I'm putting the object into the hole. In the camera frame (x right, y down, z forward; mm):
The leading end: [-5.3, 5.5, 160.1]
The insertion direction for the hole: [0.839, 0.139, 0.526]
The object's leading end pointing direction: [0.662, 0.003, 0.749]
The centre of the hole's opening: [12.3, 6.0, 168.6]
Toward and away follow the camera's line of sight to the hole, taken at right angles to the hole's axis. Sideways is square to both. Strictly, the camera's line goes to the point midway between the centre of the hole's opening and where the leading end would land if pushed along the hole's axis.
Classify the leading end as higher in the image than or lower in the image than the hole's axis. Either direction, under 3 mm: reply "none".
none
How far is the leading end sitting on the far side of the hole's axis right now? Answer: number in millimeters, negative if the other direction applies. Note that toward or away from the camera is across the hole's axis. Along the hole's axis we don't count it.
2.0
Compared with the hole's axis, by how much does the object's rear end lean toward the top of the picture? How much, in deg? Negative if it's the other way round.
-7
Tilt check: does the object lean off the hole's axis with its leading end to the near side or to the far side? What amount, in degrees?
17° to the far side
